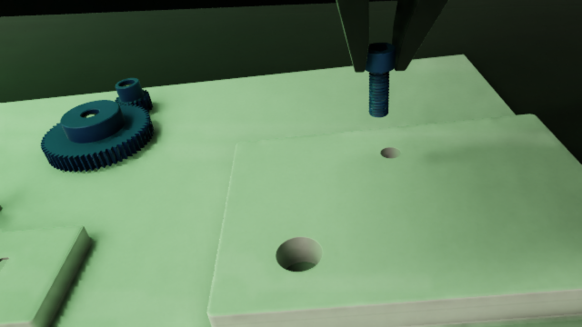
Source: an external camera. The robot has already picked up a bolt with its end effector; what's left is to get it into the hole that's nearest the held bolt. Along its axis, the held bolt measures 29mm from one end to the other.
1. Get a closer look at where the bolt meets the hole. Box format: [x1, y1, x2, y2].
[280, 0, 440, 160]
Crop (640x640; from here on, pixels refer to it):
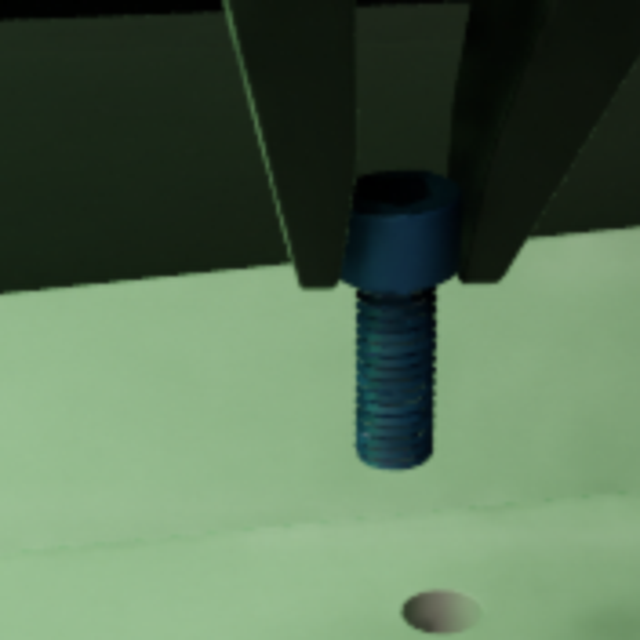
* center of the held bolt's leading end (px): [393, 452]
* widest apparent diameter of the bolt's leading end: 79 px
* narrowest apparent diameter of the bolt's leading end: 37 px
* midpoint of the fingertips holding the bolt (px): [381, 277]
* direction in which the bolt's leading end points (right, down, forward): [0.10, 0.82, 0.56]
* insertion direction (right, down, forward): [0.11, 0.81, 0.57]
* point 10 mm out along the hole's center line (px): [443, 537]
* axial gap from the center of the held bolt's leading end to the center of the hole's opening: 23.5 mm
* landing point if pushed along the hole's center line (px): [393, 632]
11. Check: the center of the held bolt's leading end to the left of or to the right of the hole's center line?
left
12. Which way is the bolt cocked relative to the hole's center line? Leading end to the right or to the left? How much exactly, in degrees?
0°
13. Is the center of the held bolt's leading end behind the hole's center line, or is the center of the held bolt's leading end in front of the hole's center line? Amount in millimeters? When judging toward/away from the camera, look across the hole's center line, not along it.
in front, 4.4 mm
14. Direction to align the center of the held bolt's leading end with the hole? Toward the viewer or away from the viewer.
away
